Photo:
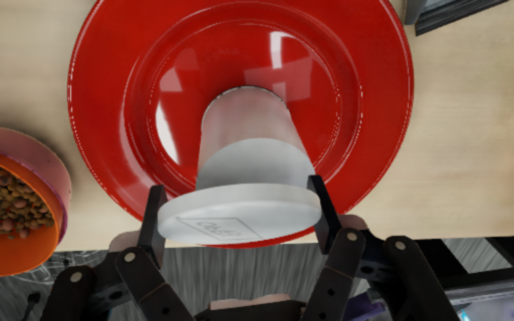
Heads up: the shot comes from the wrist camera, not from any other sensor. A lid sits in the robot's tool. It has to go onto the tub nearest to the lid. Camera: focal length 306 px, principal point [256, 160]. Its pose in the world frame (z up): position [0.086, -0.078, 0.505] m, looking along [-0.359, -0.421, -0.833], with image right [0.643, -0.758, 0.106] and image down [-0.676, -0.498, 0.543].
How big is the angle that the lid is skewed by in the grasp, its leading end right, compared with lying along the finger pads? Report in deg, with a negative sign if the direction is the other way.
0
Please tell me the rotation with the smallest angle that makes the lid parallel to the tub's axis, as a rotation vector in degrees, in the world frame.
[-21, 24, 0]
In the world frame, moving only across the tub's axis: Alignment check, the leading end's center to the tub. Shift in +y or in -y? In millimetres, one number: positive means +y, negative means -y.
-15.9
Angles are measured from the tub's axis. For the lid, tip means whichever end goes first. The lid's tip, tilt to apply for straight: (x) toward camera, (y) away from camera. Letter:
y
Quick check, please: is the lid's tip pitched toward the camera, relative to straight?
Yes
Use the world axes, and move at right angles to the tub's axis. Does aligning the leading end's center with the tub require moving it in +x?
no
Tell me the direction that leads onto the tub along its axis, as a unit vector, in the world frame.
[0.00, 0.00, -1.00]
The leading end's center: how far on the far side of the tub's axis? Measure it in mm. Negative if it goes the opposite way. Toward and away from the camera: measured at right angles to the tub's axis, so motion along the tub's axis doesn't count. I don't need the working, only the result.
-12.0
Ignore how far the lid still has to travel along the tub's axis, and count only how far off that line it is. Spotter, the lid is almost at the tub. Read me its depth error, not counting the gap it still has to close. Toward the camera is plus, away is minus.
+12.0 mm
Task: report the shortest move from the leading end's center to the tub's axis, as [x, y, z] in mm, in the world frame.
[-1.0, -15.9, 0.0]
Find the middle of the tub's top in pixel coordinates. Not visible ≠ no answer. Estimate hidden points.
[256, 190]
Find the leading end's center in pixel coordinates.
[240, 211]
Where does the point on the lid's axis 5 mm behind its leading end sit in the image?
[241, 221]
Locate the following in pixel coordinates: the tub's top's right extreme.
[317, 182]
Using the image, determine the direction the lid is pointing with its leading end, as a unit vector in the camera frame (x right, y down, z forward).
[-0.10, -0.90, 0.42]
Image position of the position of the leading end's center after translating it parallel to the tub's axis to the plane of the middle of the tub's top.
[237, 177]
